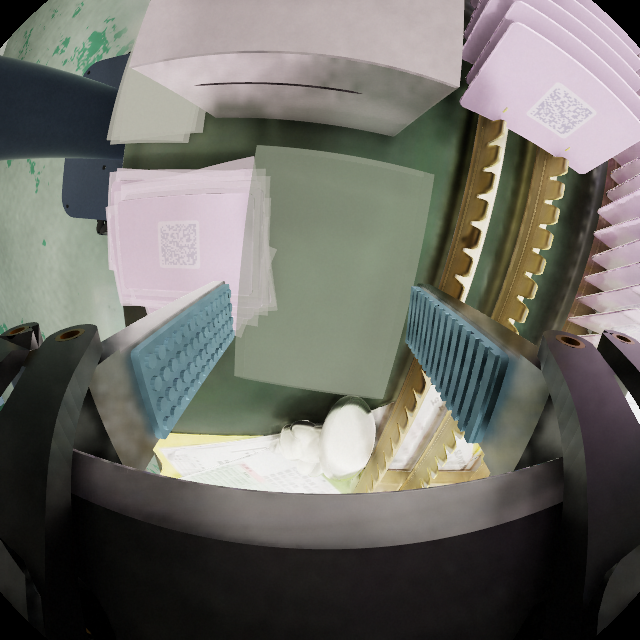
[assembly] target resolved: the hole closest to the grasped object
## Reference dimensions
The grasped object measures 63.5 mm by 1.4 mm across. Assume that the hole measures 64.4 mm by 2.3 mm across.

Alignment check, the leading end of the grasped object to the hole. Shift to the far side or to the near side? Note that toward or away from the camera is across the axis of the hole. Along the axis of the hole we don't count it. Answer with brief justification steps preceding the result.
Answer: Leading end at (346, 154), hole at (274, 83)
Gap along the axis ≈ 25.6 mm
Pushed straight in, it lands at (357, 89)
Its miss has a component of 5.9 px to the near side
Scale that way ≈ 0.95 px/mm
Offset = 5.9 / 0.95 = 6.2 mm
=> Far side
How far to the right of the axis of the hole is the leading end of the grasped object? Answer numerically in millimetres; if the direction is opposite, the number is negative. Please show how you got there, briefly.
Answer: Leading end at (346, 154), hole at (274, 83)
Gap along the axis ≈ 25.6 mm
Pushed straight in, it lands at (357, 89)
Its miss has a component of 83.0 px right
Scale that way ≈ 2.84 px/mm
Offset = 83.0 / 2.84 = 29.2 mm
=> +29.2
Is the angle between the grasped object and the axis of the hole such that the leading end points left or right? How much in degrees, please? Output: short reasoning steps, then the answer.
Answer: Leading end at (346, 154)
50 mm back along its center line: (324, 292)
If it were straight, that would be at (324, 289)
The difference has a component of 1.8 px left
At about 2.7 px/mm, that's 1.8 / 2.7 = 0.7 mm
Its back end leans asin(0.7 / 50) = 1° that way, so its leading end points right
=> 1 degree right
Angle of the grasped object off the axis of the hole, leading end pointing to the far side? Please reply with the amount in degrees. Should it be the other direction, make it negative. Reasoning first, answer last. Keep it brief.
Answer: Leading end at (346, 154)
50 mm back along its center line: (324, 292)
If it were straight, that would be at (324, 289)
The difference has a component of 4.1 px to the near side
At about 0.93 px/mm, that's 4.1 / 0.93 = 4.4 mm
Its back end leans asin(4.4 / 50) = 5° that way, so its leading end points to the far side
=> +5
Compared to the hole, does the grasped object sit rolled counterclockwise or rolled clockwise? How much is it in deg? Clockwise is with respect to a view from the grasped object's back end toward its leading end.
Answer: 2 degrees counterclockwise
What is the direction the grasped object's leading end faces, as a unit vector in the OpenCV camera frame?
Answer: [0.15, -0.93, -0.33]
